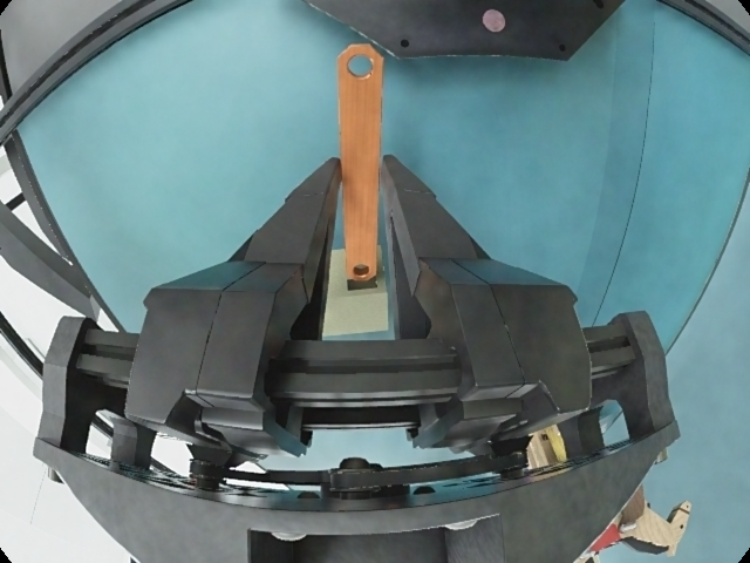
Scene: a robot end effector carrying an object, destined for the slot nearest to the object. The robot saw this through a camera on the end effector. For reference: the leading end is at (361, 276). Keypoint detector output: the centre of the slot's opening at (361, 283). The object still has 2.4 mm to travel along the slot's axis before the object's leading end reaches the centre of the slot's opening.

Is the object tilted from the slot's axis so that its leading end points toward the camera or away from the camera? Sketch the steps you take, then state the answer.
If it were straight, the object would be seen about 35° from end-on
It's seen about 43° from end-on
Its tail end leans 43 - 35 = 8° away from the camera, so its leading end points toward the camera
Answer: Toward
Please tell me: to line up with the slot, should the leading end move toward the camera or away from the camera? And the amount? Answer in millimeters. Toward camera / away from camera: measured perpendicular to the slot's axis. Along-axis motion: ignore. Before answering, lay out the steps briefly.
Leading end at (361, 276), slot at (361, 283)
Gap along the axis ≈ 2.4 mm
Pushed straight in, it lands at (361, 279)
Its miss has a component of 4.4 px away from the camera
Scale that way ≈ 1.69 px/mm
Offset = 4.4 / 1.69 = 2.6 mm
Answer: Toward, 2.6 mm
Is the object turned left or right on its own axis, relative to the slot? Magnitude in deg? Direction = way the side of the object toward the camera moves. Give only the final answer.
Left, 2°
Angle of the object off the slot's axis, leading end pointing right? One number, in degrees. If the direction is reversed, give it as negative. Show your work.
Leading end at (361, 276)
50 mm back along its center line: (360, 187)
If it were straight, that would be at (350, 200)
The difference has a component of 12.0 px right
At about 2.66 px/mm, that's 12.0 / 2.66 = 4.5 mm
Its tail end leans asin(4.5 / 50) = 5° that way, so its leading end points left
Answer: -5
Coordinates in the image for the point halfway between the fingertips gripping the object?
(360, 179)
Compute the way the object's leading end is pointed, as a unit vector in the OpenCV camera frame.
[-0.02, 0.67, 0.74]
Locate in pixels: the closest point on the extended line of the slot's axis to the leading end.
(361, 280)
